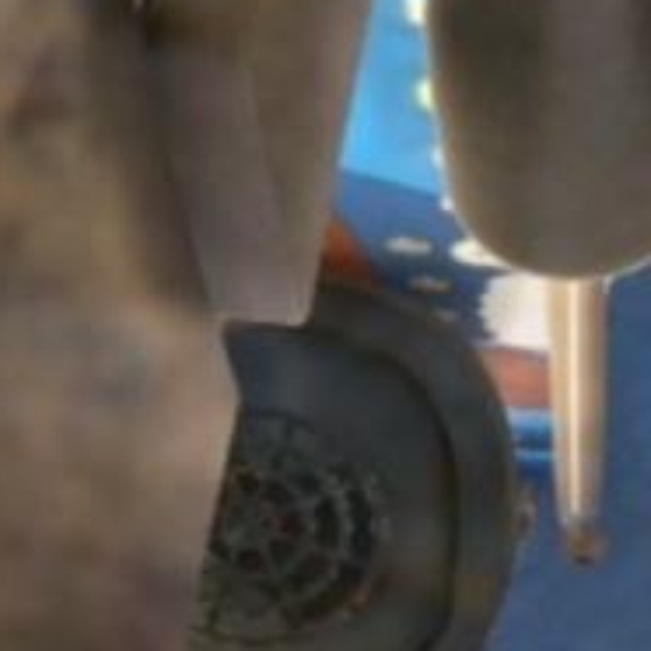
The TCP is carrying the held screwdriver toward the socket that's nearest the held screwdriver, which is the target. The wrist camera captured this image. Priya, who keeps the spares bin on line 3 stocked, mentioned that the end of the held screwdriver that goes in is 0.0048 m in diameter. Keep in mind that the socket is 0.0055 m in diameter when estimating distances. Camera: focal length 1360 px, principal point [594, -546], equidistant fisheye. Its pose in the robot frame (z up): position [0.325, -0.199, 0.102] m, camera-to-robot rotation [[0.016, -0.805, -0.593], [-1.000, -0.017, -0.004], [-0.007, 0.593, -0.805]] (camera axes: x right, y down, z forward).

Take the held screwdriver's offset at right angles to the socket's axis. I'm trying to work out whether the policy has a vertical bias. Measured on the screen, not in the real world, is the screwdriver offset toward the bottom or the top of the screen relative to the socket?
Bottom

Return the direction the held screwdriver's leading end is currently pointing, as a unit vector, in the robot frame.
[-0.98, -0.01, 0.21]

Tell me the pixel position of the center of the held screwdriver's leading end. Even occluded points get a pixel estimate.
[580, 529]

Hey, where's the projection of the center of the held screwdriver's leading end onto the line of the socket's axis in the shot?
[585, 516]

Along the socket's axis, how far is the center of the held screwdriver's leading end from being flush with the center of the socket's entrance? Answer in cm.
Can't tell exactly when looking along the axis: roughly 2.00 to 4.00 cm. A side view would settle it.

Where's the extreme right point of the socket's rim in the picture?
[604, 543]

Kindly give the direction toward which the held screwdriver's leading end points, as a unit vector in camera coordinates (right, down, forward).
[0.00, 0.91, 0.41]

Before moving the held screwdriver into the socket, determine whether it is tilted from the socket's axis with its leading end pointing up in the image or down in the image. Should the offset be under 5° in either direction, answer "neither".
down

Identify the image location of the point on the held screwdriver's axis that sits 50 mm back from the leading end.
[577, 337]

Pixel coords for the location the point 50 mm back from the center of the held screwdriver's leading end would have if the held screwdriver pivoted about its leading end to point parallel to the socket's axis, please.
[584, 447]

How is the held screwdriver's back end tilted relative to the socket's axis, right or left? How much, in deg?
left, 1°

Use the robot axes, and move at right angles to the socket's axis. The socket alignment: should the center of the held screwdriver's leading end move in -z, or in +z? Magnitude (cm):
-z, 0.16 cm

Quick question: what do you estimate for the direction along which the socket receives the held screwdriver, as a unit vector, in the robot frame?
[-1.00, 0.00, 0.00]

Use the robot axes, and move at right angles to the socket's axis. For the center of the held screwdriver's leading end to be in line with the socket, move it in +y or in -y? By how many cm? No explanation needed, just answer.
-y, 0.06 cm

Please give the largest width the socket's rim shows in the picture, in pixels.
42 px

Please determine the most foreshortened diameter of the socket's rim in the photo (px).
37 px

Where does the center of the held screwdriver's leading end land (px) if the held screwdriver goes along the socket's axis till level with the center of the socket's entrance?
[578, 555]

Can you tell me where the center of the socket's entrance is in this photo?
[583, 543]
